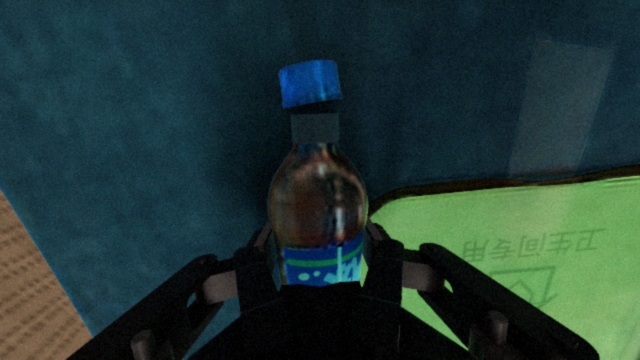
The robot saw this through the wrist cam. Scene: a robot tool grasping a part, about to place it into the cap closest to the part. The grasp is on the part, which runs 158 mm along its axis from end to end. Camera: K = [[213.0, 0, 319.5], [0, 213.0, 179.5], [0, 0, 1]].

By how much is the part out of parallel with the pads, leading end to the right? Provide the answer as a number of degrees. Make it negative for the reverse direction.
1
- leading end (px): [314, 113]
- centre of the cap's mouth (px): [313, 103]
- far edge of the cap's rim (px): [313, 103]
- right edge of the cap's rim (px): [338, 98]
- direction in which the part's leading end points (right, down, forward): [-0.03, -0.95, -0.30]
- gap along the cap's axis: 5.3 mm
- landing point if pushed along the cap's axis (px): [313, 103]
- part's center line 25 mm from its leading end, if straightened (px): [322, 159]
